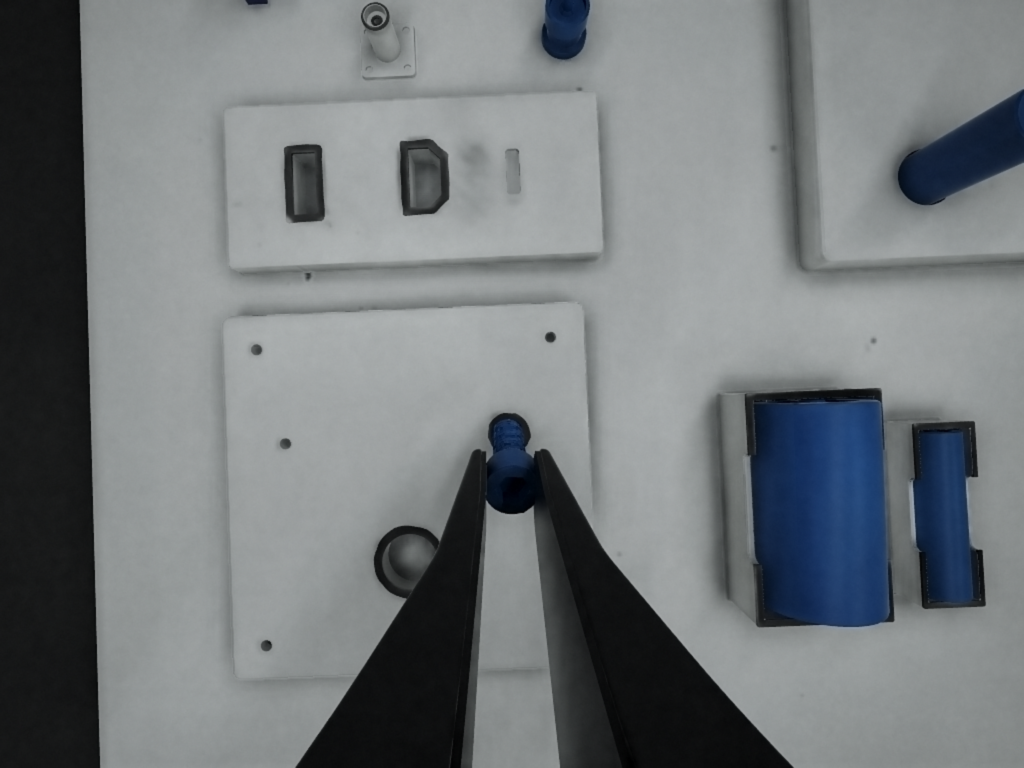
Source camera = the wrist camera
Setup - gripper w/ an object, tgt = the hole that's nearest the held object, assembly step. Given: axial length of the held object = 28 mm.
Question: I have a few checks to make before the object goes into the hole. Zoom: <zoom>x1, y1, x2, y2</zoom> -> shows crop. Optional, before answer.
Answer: <zoom>440, 360, 570, 490</zoom>
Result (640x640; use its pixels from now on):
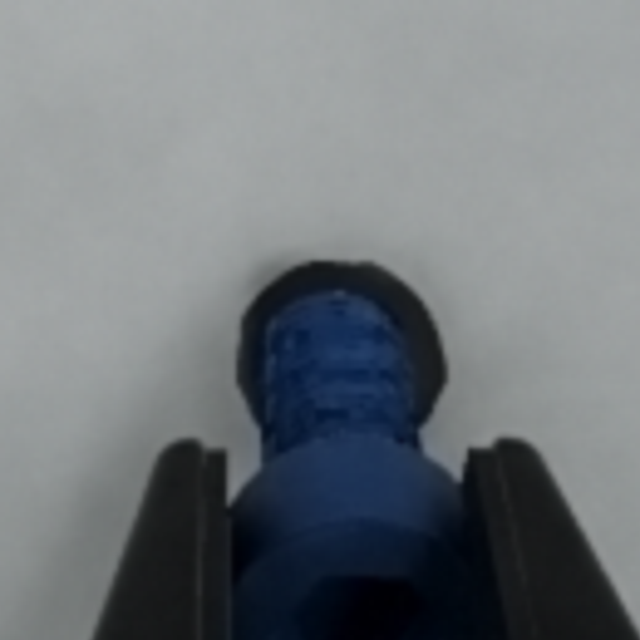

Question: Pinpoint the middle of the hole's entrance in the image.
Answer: (339, 361)

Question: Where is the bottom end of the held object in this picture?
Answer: (330, 354)

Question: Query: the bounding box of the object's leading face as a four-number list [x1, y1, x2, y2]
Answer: [256, 287, 404, 420]

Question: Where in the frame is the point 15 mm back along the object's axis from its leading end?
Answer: (337, 487)

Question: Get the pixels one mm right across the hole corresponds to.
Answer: 16.1

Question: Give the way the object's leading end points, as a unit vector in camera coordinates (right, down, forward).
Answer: [-0.03, -0.35, 0.94]

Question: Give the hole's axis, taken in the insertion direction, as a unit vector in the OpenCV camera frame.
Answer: [0.01, 0.02, 1.00]

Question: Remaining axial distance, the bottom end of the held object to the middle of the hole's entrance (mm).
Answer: Hard to tell from nearly end-on: probably 13 to 30 mm. A side view would settle it.

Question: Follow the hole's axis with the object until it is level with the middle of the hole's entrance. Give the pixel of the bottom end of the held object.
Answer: (334, 333)

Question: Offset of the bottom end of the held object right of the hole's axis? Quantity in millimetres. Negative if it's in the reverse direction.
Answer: -0.3

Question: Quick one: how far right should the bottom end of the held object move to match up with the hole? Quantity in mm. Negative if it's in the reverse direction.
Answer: 0.3

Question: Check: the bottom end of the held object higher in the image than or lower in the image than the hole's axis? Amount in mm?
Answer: 1.8 mm higher

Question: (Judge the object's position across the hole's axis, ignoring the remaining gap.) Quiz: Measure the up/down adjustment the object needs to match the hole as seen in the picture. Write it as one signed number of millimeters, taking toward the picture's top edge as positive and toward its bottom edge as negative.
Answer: -1.8 mm

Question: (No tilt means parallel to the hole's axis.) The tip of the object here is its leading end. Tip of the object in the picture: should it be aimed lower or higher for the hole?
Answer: lower

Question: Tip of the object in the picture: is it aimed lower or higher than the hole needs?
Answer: higher
